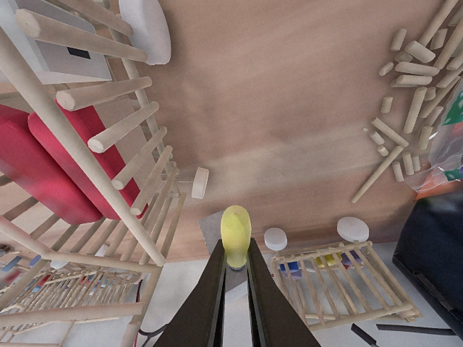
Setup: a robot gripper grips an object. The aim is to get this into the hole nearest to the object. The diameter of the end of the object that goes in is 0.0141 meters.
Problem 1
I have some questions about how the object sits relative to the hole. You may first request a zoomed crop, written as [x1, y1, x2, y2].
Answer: [200, 200, 300, 300]
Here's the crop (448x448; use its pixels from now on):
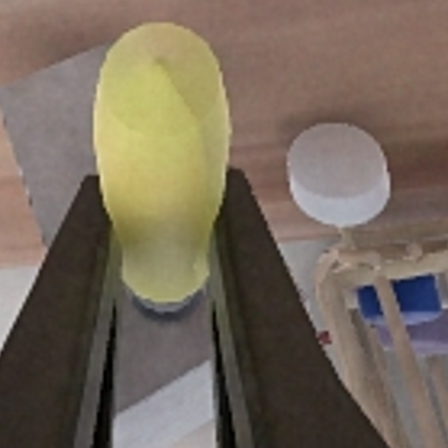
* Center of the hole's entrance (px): (165, 274)
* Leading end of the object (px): (164, 270)
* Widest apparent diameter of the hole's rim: 92 px
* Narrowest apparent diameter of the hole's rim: 83 px
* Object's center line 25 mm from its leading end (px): (161, 237)
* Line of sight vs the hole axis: 21 deg
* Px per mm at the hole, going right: 4.7
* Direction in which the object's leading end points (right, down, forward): [0.04, 0.66, 0.75]
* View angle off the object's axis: 10 deg
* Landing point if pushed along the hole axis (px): (168, 307)
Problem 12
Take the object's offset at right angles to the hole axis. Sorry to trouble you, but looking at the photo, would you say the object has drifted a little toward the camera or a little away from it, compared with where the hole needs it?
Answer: toward
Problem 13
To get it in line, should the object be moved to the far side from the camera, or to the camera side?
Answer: To the far side from the camera, 6.2 mm.
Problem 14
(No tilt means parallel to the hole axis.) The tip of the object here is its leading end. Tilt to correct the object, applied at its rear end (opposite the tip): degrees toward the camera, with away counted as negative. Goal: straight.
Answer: -11°
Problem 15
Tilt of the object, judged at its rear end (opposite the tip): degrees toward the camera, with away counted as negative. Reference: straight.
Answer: 11°
